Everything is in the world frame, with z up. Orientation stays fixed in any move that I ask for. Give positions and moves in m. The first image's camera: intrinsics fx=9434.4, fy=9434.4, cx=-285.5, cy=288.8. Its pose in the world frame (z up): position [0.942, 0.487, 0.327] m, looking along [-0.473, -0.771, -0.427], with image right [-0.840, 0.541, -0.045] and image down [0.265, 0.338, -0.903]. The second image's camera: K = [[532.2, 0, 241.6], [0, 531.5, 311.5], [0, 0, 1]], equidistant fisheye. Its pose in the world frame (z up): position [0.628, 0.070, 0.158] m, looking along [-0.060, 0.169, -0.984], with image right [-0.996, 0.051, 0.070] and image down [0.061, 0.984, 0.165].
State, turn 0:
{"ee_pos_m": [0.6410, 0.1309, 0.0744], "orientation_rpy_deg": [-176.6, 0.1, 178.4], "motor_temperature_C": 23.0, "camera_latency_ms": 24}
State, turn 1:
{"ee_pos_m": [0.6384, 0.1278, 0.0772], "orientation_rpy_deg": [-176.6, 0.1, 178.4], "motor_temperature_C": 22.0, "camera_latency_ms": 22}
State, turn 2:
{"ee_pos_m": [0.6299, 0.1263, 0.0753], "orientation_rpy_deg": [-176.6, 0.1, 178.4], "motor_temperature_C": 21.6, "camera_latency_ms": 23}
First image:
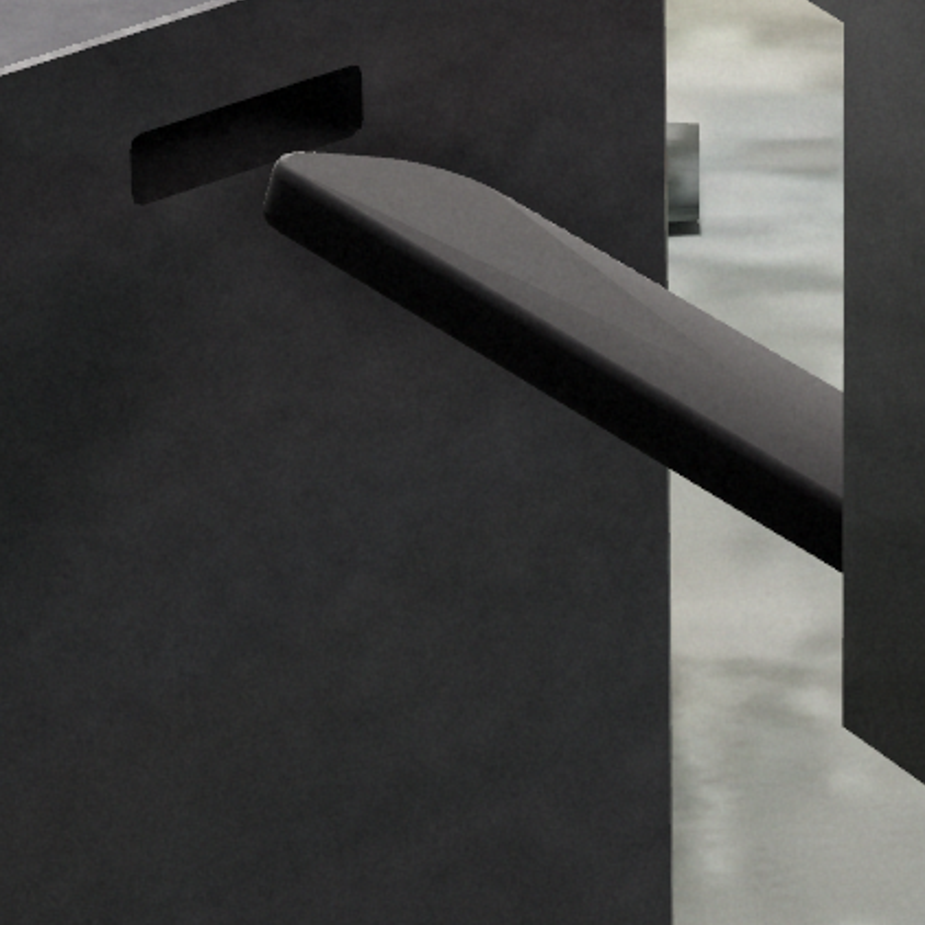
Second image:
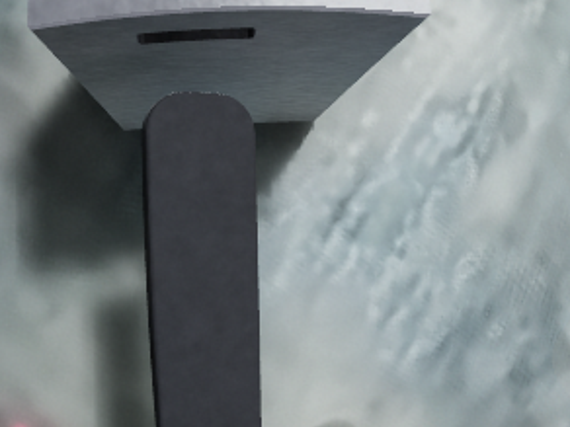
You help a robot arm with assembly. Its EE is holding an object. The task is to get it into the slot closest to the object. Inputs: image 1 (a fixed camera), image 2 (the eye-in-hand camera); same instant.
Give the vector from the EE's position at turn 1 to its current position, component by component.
[-0.0085, -0.0015, -0.0019]
